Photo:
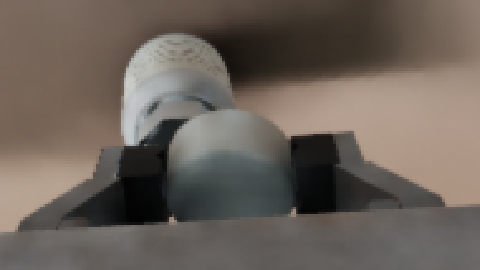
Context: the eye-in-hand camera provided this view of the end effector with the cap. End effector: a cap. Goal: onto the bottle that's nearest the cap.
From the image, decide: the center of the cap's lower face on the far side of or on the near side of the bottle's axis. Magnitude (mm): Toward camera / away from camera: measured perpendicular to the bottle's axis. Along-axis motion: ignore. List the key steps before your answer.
Leading end at (230, 156), bottle at (183, 157)
Gap along the axis ≈ 13.1 mm
Pushed straight on, it lands at (225, 131)
Its miss has a component of 19.8 px to the near side
Scale that way ≈ 3.45 px/mm
Offset = 19.8 / 3.45 = 5.7 mm
Final answer: 5.7 mm to the near side

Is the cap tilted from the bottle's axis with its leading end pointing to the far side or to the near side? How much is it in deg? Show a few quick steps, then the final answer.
If it were straight, the cap would be seen about 29° from end-on
It's seen about 43° from end-on
Its tail end leans 43 - 29 = 14° to the far side, so its leading end points to the near side
Final answer: 14 deg to the near side

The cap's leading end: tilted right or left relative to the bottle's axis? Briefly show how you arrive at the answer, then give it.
Leading end at (230, 156)
10 mm back along its center line: (229, 186)
If it were straight, that would be at (234, 177)
The difference has a component of 5.9 px left
At about 4.4 px/mm, that's 5.9 / 4.4 = 1.3 mm
Its tail end leans asin(1.3 / 10) = 7° that way, so its leading end points right
Final answer: Right

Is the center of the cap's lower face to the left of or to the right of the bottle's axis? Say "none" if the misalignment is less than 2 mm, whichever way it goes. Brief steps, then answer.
Leading end at (230, 156), bottle at (183, 157)
Gap along the axis ≈ 13.1 mm
Pushed straight on, it lands at (225, 131)
Its miss has a component of 45.5 px right
Scale that way ≈ 3.89 px/mm
Offset = 45.5 / 3.89 = 11.7 mm
Final answer: Right
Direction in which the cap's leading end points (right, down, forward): [0.05, -0.58, 0.81]
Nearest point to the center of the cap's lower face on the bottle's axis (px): (185, 183)
